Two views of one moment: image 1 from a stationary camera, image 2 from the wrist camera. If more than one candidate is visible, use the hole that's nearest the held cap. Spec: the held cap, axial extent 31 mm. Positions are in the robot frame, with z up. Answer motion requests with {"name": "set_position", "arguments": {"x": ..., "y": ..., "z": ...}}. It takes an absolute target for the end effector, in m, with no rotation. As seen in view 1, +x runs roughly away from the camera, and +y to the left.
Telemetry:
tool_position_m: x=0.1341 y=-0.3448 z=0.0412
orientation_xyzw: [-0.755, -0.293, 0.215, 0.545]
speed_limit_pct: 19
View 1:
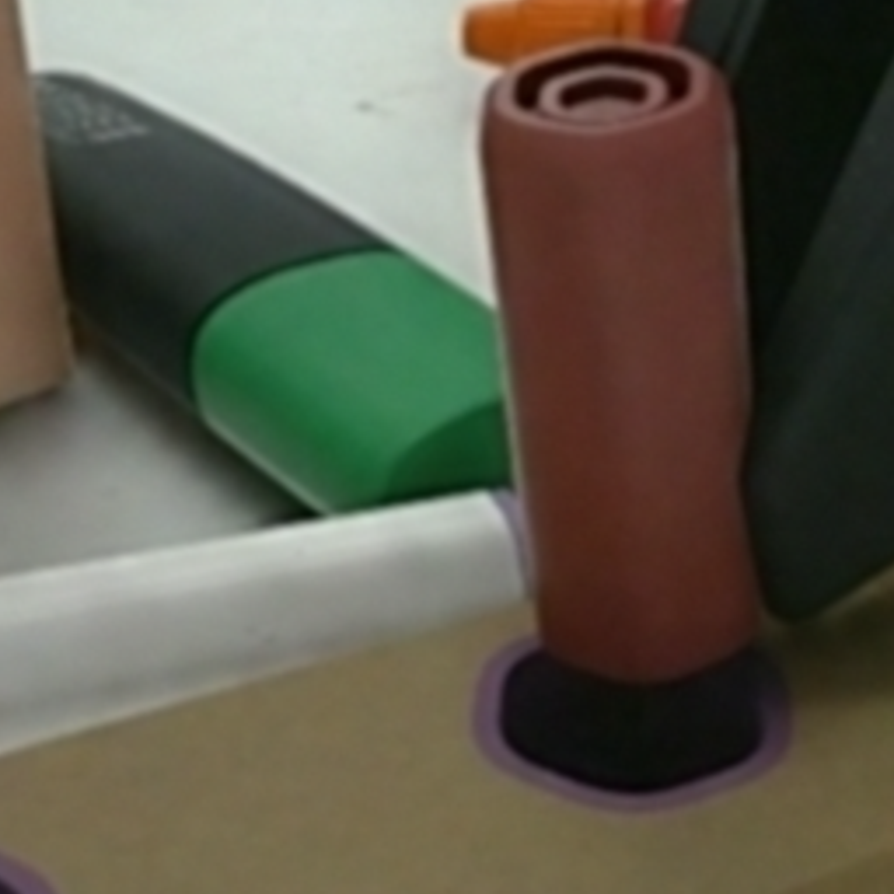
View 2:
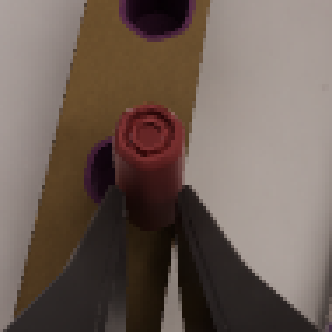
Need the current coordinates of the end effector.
x=0.1341 y=-0.3448 z=0.0412
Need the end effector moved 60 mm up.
{"name": "set_position", "arguments": {"x": 0.1341, "y": -0.3448, "z": 0.1012}}
